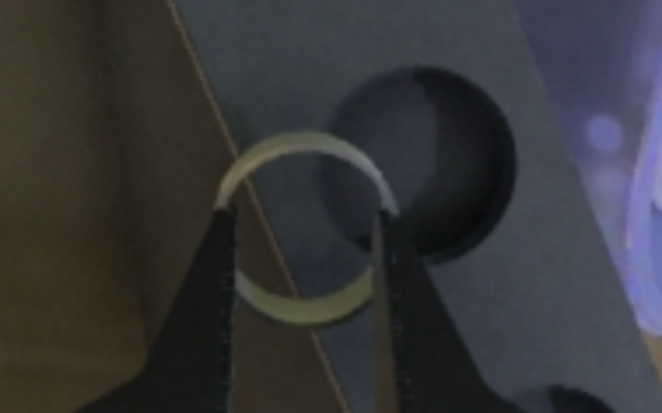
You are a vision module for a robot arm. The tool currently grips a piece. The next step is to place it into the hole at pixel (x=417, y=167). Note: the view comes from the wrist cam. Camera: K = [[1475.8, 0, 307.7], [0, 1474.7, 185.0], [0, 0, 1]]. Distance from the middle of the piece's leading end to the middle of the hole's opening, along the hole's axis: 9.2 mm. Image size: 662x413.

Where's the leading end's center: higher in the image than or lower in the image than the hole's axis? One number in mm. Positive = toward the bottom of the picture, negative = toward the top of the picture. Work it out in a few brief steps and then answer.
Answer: Leading end at (303, 220), hole at (417, 167)
Gap along the axis ≈ 9.2 mm
Pushed straight in, it lands at (294, 208)
Its miss has a component of 38.9 px toward the bottom of the picture
Scale that way ≈ 8.53 px/mm
Offset = 38.9 / 8.53 = 4.6 mm
So: 4.6

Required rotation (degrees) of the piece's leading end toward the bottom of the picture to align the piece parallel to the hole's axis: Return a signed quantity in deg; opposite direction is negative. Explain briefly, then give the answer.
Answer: Leading end at (303, 220)
10 mm back along its center line: (306, 236)
If it were straight, that would be at (313, 234)
The difference has a component of 2.0 px toward the bottom of the picture
At about 9.59 px/mm, that's 2.0 / 9.59 = 0.2 mm
Its back end leans asin(0.2 / 10) = 1° that way, so its leading end points toward the top of the picture
So: 1
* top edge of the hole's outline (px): (418, 65)
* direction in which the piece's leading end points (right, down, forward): [-0.04, -0.14, 0.99]
